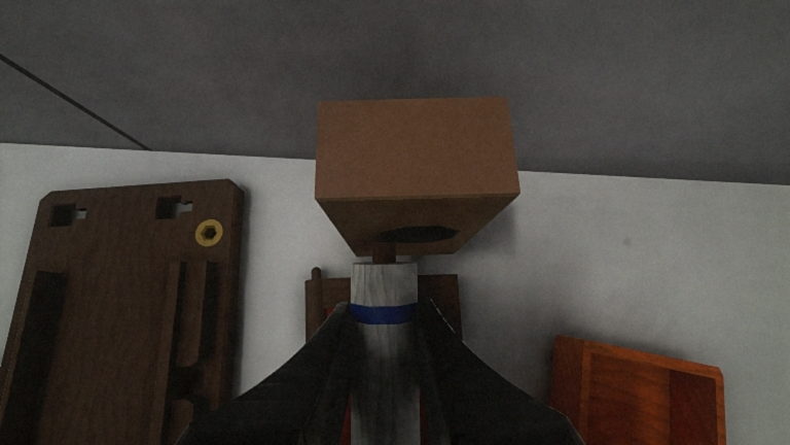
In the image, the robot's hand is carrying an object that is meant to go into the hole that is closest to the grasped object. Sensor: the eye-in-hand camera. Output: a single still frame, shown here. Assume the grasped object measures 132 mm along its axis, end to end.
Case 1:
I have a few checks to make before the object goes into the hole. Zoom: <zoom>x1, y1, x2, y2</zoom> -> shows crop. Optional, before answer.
<zoom>170, 135, 480, 445</zoom>
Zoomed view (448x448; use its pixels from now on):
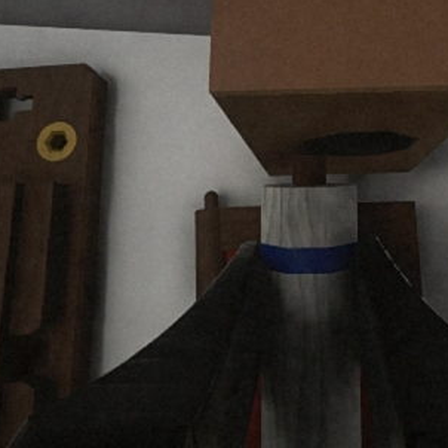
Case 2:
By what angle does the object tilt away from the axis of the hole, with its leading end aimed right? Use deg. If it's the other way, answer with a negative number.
1
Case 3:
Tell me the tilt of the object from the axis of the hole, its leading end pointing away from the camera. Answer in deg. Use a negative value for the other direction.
-10
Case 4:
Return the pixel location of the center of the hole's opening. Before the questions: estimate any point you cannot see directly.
[360, 145]
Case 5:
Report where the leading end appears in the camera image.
[309, 153]
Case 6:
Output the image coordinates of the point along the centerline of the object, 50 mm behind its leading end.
[311, 351]
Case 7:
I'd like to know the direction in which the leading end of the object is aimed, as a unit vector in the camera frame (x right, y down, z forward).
[-0.01, -1.00, 0.08]
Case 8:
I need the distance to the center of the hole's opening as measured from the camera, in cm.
12.1 cm
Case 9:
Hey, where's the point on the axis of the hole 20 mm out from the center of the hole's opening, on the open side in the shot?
[364, 224]
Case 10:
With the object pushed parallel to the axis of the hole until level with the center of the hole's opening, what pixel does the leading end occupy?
[308, 148]
